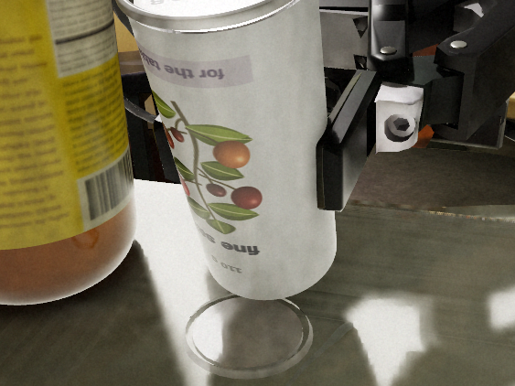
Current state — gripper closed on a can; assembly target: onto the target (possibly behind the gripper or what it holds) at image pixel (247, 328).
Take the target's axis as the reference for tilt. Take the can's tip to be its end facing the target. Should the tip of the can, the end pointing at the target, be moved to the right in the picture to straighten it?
No

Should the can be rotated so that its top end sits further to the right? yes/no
yes

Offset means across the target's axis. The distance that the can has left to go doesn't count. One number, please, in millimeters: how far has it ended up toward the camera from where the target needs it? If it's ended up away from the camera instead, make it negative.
-12.6 mm

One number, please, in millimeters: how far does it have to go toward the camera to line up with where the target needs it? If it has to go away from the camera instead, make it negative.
+12.6 mm

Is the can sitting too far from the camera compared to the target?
Yes

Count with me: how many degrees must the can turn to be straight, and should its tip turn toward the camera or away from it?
18 degrees, toward the camera.

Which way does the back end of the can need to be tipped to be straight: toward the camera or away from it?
The back end needs to be tipped away from the camera.

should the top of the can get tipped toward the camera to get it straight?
no

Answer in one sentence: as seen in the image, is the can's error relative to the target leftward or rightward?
Its error is rightward.

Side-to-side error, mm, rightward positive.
7.7 mm
